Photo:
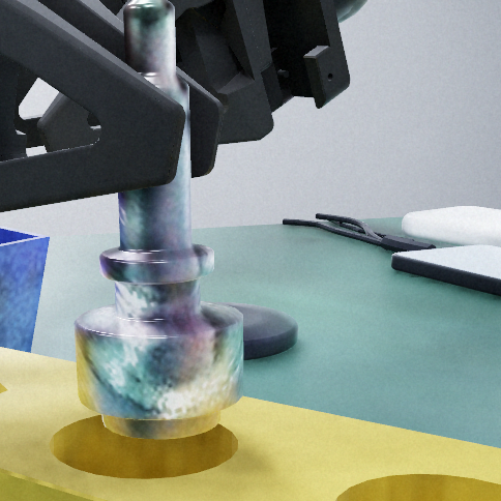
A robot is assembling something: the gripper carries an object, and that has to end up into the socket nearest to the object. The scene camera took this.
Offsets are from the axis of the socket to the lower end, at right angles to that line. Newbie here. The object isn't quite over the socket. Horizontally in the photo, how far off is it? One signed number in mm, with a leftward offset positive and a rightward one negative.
-4.0 mm
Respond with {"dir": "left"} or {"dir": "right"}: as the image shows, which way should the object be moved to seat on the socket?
{"dir": "left"}
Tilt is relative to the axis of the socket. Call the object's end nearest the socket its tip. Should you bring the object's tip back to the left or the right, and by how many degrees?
The left, 1.6°
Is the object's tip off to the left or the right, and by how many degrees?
The right, 1.6°
